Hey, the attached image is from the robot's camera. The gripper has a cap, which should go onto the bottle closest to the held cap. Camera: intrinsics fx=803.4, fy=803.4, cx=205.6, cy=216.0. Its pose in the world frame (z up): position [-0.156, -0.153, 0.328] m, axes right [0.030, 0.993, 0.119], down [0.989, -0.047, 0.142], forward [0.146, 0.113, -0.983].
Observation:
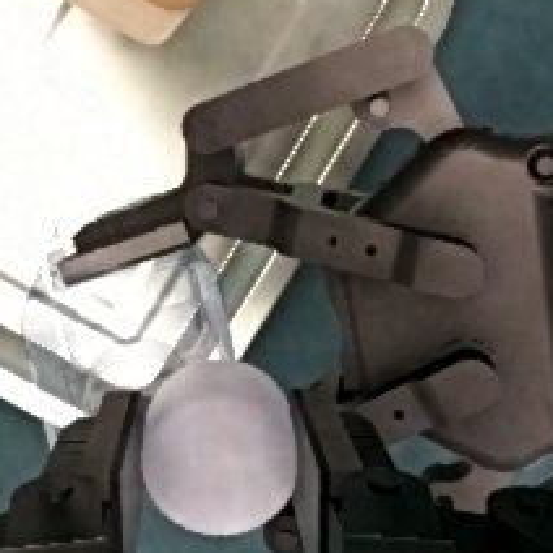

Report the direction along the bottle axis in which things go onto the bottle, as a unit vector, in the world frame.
[0.00, 0.00, -1.00]
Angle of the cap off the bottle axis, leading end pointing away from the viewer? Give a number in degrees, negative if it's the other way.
-3
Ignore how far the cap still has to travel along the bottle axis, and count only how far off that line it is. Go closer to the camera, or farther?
Closer.
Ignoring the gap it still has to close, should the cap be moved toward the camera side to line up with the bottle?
Yes
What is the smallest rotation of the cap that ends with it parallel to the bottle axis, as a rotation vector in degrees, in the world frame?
[-7, -4, 0]
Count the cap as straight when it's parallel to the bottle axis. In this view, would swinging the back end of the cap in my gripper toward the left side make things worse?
Yes
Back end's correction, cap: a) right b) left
a
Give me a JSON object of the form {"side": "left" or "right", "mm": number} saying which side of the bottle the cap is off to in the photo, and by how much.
{"side": "right", "mm": 14.6}
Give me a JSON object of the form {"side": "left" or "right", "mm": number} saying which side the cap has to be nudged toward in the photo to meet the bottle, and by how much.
{"side": "left", "mm": 14.6}
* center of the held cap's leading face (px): (219, 426)
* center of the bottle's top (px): (138, 385)
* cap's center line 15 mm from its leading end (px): (220, 465)
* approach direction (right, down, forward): [-0.12, -0.14, 0.98]
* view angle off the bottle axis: 20°
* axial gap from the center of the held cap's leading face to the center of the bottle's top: 23.1 mm
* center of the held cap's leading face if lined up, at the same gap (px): (142, 426)
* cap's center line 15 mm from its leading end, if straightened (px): (230, 460)
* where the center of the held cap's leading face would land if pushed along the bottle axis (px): (205, 386)
